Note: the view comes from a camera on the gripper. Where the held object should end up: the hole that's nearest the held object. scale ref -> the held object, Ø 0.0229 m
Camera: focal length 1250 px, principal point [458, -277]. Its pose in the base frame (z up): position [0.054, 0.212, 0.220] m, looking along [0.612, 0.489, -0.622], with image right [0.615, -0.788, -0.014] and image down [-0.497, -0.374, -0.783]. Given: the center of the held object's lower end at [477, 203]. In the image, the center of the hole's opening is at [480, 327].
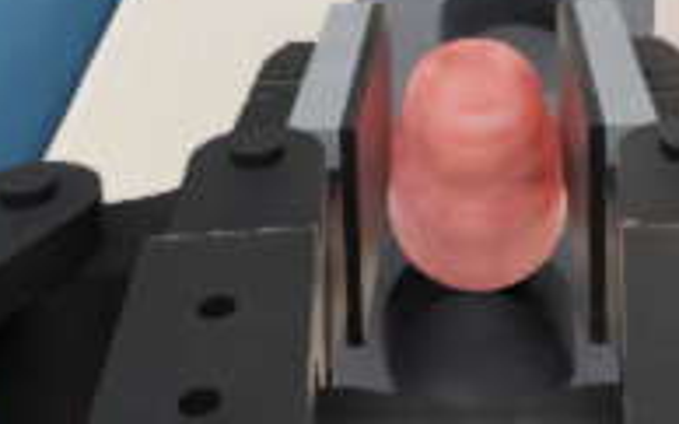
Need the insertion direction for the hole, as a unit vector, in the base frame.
[0.00, 0.00, -1.00]
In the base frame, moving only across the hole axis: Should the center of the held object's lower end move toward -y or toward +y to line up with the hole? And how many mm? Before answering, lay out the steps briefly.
Move to the right ≈ 0.3 mm, along [0.61, -0.79, 0.00]
Move further from the camera ≈ -3.0 mm, along [0.79, 0.61, 0.00]
y: 0.3 × -0.79 + -3.0 × 0.61 = -2.1 mm
Answer: -y, 2.1 mm
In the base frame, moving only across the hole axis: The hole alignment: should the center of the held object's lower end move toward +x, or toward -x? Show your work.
Move to the right ≈ 0.3 mm, along [0.61, -0.79, 0.00]
Move further from the camera ≈ -3.0 mm, along [0.79, 0.61, 0.00]
x: 0.3 × 0.61 + -3.0 × 0.79 = -2.2 mm
Answer: -x
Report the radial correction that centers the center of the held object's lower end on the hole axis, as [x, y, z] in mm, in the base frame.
[-2.2, -2.1, 0.0]
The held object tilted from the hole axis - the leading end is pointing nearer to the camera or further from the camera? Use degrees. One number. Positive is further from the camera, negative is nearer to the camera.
5
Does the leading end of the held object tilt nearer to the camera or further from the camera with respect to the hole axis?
Further
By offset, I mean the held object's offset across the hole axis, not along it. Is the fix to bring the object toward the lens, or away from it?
Toward the lens, 3.0 mm.
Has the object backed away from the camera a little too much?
Yes
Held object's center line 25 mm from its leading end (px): [474, 104]
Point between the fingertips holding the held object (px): [474, 100]
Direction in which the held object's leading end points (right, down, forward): [0.03, 0.72, 0.69]
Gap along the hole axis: 27.4 mm
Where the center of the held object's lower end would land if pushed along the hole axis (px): [478, 306]
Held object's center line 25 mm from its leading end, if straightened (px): [476, 87]
